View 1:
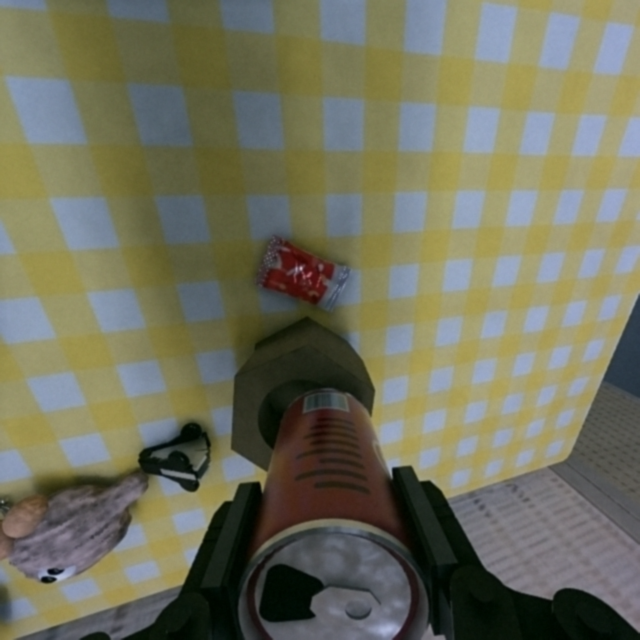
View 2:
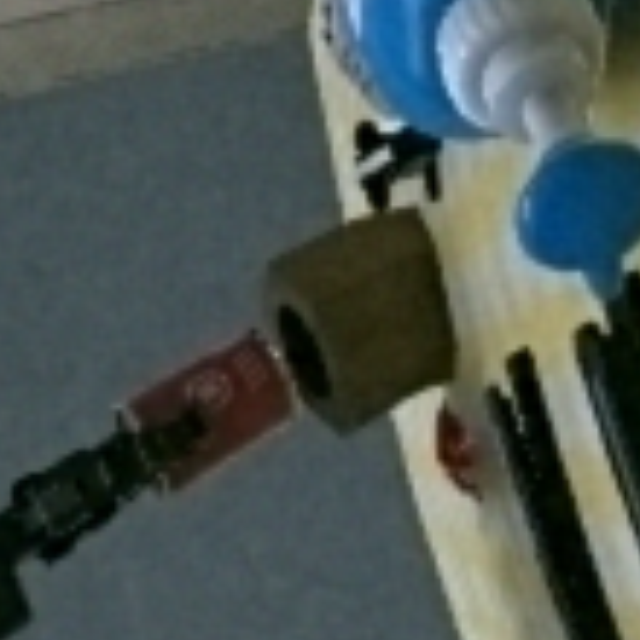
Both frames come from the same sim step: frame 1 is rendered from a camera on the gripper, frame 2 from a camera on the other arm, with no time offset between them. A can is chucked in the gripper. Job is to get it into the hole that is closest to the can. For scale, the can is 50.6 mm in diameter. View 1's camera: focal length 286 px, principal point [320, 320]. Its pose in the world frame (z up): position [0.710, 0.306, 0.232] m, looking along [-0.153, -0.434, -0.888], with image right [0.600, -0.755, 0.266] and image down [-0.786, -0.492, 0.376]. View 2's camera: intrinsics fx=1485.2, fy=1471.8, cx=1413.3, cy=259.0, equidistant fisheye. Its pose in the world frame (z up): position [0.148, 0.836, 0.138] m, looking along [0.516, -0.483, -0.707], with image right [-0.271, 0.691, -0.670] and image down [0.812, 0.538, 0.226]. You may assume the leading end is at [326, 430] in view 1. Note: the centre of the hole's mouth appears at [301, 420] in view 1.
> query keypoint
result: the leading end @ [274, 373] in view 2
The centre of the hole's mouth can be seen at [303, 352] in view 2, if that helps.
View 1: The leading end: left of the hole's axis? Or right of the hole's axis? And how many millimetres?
right, 14.7 mm
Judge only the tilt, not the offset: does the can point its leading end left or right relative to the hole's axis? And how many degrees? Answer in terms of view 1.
left, 0.6 deg
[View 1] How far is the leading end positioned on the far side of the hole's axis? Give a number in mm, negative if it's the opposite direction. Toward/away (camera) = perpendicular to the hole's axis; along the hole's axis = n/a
-3.8
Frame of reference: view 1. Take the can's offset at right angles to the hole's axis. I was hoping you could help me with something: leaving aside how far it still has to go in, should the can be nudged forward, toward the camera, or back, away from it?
back
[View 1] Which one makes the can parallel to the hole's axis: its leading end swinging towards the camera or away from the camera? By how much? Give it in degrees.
towards, 0.9 deg
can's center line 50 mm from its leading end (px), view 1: [329, 502]
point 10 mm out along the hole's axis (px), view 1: [299, 430]
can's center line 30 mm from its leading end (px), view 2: [227, 400]
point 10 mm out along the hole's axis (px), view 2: [287, 361]
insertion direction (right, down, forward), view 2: [0.39, -0.40, 0.83]
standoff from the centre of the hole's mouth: 14.3 mm
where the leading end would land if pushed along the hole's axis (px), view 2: [296, 360]
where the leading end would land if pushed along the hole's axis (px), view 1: [326, 416]
